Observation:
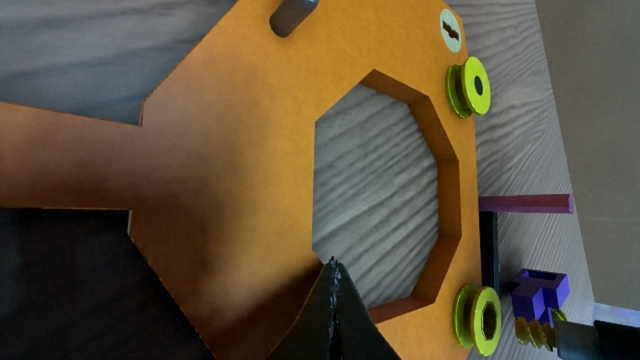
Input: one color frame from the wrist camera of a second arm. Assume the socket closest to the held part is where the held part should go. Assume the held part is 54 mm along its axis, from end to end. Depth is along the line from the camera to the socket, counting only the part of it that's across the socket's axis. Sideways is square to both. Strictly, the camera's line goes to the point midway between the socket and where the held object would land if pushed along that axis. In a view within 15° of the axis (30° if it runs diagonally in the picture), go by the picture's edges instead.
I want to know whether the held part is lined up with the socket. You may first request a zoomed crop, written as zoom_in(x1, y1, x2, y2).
zoom_in(400, 120, 640, 360)
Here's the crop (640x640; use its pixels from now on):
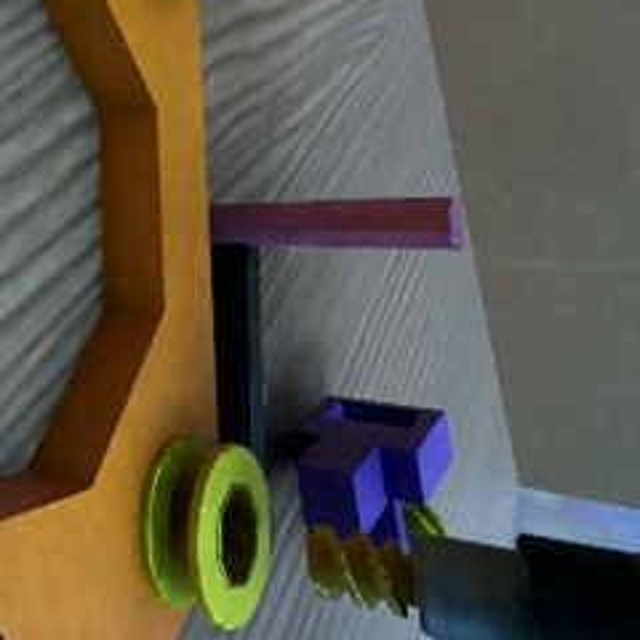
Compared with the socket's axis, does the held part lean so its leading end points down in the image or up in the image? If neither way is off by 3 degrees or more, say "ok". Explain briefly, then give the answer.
Leading end at (308, 557)
30 mm back along its center line: (549, 611)
If it were straight, that would be at (550, 632)
The difference has a component of 21.1 px up in the image
At about 7.34 px/mm, that's 21.1 / 7.34 = 2.9 mm
Its tail end leans asin(2.9 / 30) = 6° that way, so its leading end points down in the image
Answer: down
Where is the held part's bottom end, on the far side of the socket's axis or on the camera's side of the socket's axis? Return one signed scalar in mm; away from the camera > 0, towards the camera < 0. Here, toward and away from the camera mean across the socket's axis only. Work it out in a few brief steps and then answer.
Leading end at (308, 557), socket at (240, 535)
Gap along the axis ≈ 12.7 mm
Pushed straight in, it lands at (231, 533)
Its miss has a component of 9.0 px towards the camera
Scale that way ≈ 2.14 px/mm
Offset = 9.0 / 2.14 = 4.2 mm
Answer: -4.2
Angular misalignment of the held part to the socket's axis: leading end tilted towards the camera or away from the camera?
towards
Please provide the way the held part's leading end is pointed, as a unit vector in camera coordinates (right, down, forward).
[-0.76, 0.08, 0.64]
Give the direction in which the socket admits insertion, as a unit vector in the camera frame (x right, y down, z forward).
[-0.61, 0.07, 0.79]
